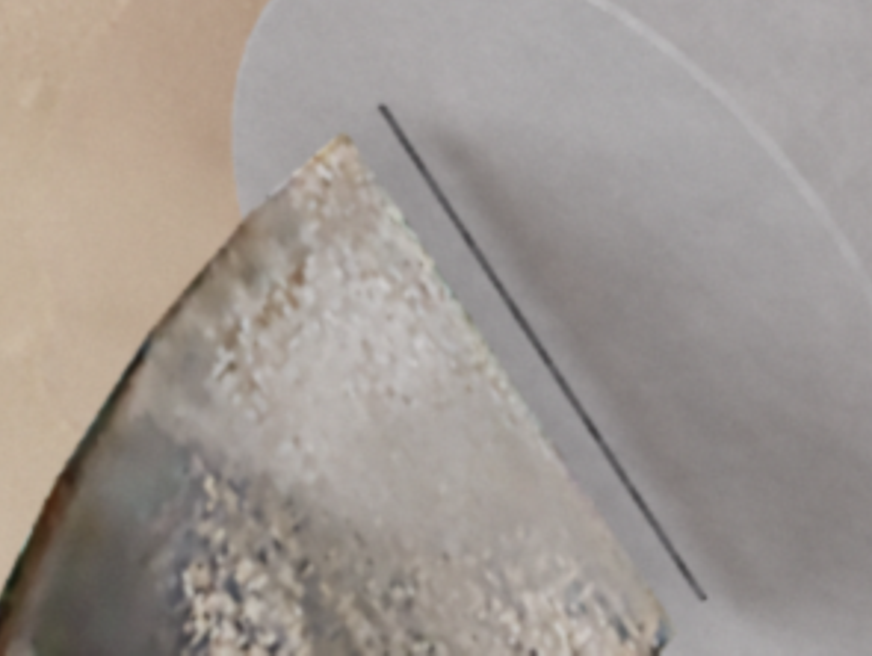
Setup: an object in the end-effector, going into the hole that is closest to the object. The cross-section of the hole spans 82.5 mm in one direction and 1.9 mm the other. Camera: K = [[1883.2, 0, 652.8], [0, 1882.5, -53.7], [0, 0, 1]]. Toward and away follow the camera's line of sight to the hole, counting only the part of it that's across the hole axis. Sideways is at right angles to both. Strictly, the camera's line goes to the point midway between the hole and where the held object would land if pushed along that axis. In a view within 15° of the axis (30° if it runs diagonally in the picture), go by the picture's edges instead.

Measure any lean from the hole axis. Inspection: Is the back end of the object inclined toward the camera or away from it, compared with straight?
The back end is inclined 15° toward the camera.
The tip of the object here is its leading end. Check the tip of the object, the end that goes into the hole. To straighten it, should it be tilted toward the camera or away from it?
Toward the camera
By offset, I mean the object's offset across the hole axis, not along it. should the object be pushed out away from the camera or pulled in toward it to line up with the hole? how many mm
pushed out away from the camera, 2.5 mm
